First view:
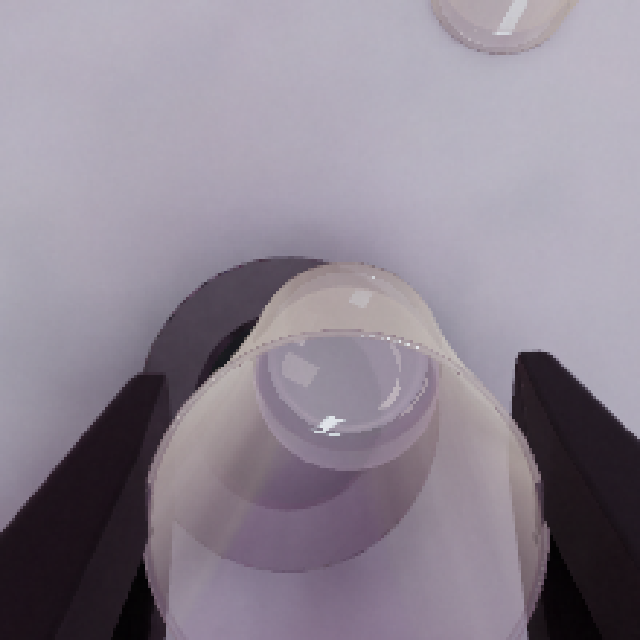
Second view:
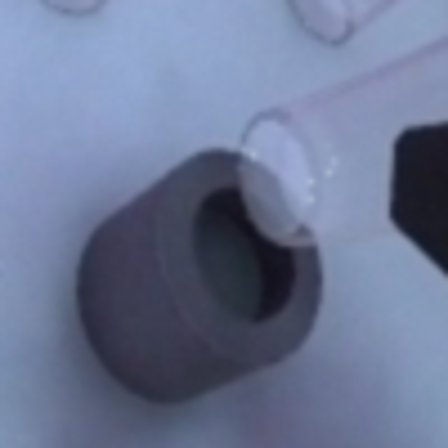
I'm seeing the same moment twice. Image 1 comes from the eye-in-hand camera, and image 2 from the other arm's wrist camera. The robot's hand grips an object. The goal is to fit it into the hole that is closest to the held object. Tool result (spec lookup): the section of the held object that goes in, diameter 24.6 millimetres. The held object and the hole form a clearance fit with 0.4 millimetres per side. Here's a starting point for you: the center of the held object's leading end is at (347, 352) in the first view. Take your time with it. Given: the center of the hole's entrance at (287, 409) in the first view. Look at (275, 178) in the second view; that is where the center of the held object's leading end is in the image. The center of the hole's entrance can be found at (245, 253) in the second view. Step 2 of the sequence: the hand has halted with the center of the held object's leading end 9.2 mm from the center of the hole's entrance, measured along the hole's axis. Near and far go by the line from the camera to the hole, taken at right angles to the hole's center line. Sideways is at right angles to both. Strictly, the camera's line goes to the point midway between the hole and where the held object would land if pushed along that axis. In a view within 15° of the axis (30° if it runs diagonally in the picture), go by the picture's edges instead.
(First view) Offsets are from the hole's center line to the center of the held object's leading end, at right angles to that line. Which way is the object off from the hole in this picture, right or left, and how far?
Right, 8.2 mm

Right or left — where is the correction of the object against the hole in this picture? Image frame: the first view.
Left

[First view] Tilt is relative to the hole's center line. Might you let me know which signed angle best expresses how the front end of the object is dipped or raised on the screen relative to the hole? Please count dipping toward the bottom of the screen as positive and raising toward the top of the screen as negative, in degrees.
-16°

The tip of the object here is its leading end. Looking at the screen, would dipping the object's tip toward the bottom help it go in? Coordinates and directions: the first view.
Yes

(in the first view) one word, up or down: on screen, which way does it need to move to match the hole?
down

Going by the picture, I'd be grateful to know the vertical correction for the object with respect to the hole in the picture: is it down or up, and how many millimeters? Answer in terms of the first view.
Down, 7.1 mm

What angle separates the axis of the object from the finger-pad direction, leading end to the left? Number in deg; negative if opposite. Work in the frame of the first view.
-2
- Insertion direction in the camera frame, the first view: [0.05, 0.25, 0.97]
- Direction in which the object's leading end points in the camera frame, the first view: [0.05, -0.03, 1.00]
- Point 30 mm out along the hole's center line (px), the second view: (350, 187)
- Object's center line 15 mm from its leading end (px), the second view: (338, 165)
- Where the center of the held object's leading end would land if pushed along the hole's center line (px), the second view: (246, 198)
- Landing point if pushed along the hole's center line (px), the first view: (348, 354)

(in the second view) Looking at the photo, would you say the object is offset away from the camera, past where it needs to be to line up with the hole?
Yes

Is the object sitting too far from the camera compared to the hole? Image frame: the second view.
Yes
